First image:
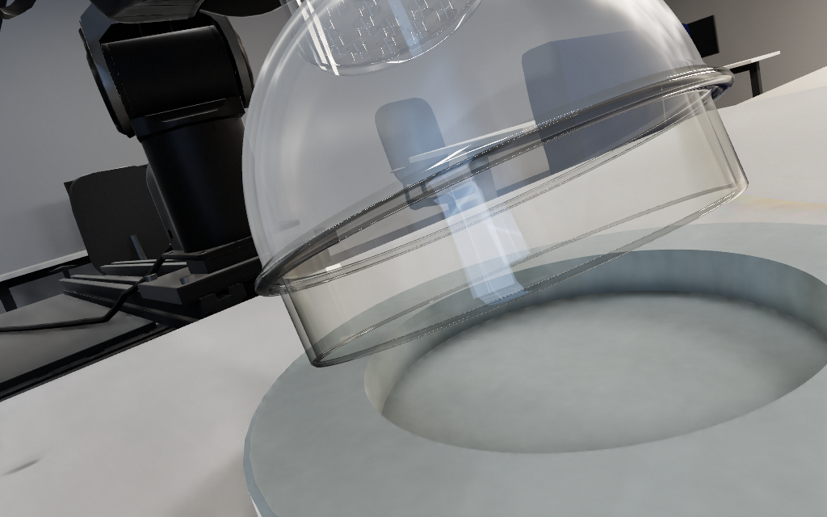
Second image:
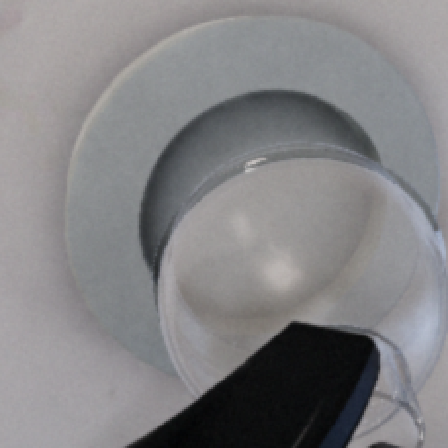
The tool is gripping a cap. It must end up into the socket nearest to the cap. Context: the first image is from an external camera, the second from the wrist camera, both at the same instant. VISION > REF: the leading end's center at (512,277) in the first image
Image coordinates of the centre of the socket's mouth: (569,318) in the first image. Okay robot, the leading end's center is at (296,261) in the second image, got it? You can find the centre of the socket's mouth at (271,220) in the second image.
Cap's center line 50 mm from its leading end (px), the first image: (408,39)
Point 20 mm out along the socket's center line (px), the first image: (547,223)
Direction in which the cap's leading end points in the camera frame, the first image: [0.39, 0.92, -0.04]
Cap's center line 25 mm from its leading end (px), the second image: (306,310)
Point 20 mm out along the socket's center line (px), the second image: (293,243)
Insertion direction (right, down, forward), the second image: [-0.33, -0.51, 0.79]
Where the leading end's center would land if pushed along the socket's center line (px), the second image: (283,246)
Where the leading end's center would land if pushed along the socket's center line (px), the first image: (527,338)
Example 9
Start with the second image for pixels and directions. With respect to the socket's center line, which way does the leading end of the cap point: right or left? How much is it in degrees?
Right, 14°
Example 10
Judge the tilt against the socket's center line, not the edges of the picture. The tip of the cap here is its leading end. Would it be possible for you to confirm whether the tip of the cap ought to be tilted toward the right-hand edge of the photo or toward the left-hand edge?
It ought to be tilted toward the left-hand edge.
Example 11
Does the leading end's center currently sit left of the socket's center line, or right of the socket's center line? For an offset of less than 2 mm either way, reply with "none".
Right
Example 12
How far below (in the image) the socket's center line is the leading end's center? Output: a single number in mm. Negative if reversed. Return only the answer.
9.6
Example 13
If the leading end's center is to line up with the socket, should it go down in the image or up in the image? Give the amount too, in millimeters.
Up, 9.6 mm
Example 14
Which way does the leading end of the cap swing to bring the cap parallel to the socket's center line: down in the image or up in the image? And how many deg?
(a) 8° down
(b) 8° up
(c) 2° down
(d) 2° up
a
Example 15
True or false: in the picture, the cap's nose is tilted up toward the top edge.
True
